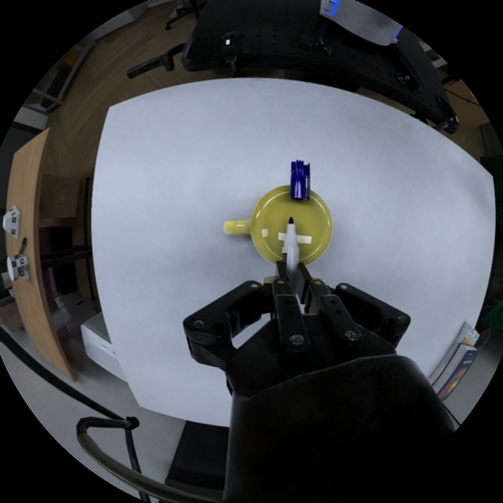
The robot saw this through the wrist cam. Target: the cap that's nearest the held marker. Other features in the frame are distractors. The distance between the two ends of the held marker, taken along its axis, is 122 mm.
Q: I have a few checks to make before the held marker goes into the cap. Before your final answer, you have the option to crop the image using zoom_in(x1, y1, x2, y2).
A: zoom_in(230, 170, 330, 270)
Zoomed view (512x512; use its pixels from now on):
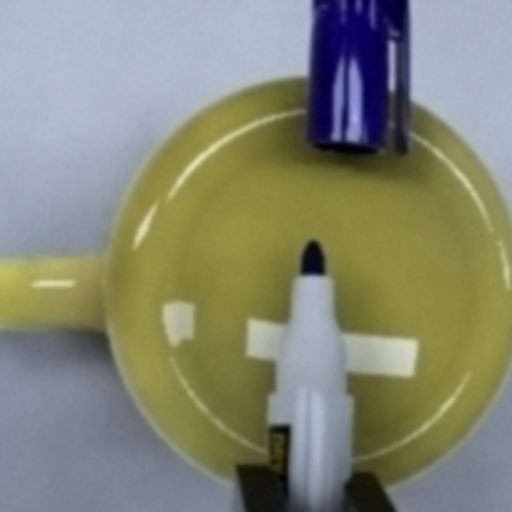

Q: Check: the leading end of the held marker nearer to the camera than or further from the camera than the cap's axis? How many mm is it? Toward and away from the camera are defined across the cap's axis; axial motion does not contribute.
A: Can't tell exactly from this view: somewhere between 14.0 mm nearer and 1.0 mm further. A closer look or another angle would help.

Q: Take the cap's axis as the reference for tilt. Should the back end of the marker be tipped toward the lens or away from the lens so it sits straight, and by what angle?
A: Away from the lens, 12°

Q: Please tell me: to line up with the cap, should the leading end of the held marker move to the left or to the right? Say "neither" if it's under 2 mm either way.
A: right

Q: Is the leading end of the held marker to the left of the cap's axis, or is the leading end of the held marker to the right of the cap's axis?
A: left
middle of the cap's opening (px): [345, 148]
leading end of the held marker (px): [313, 239]
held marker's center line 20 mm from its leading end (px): [312, 348]
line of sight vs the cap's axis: 82 degrees
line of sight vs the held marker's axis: 75 degrees
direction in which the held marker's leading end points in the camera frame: [0.04, -1.00, 0.06]
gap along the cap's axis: 18.1 mm
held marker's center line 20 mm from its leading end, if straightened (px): [305, 348]
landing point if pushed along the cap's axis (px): [318, 141]
